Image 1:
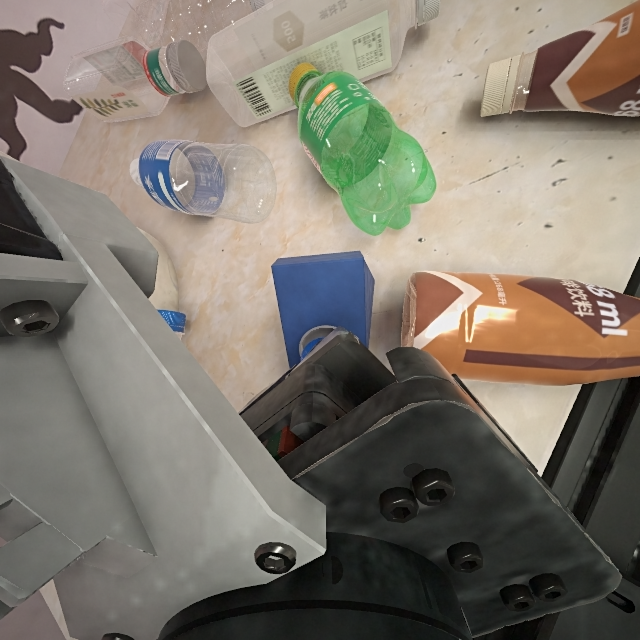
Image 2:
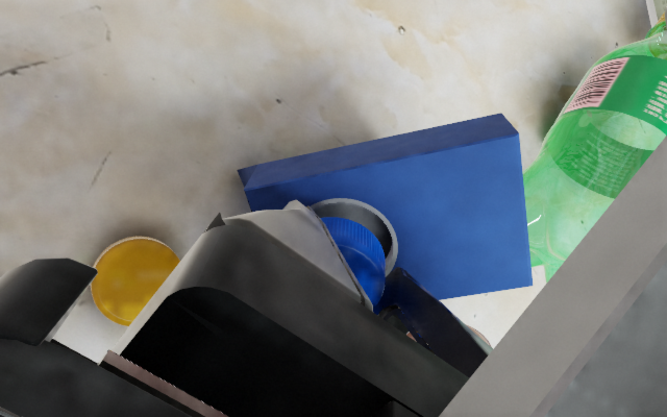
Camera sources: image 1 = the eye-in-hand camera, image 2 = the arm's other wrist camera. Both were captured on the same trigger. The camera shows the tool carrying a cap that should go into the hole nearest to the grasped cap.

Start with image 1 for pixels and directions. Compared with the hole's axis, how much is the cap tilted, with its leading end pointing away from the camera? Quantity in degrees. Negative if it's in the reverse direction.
1

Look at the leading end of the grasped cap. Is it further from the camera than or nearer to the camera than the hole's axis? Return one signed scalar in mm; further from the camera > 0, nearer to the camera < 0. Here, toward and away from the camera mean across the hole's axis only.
2.2

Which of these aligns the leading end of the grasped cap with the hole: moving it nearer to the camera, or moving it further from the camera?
nearer

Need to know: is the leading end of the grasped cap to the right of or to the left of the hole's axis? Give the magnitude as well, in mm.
0.3 mm right
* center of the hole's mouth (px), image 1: (326, 349)
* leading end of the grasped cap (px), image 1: (326, 359)
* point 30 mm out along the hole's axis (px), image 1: (325, 381)
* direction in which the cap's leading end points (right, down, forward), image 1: [0.01, -0.41, 0.91]
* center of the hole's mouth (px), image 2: (342, 248)
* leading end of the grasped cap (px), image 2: (333, 262)
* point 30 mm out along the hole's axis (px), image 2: (334, 311)
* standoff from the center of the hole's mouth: 6.9 mm
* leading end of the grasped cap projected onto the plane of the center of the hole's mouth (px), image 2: (334, 249)
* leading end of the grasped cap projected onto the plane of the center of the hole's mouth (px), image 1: (326, 353)
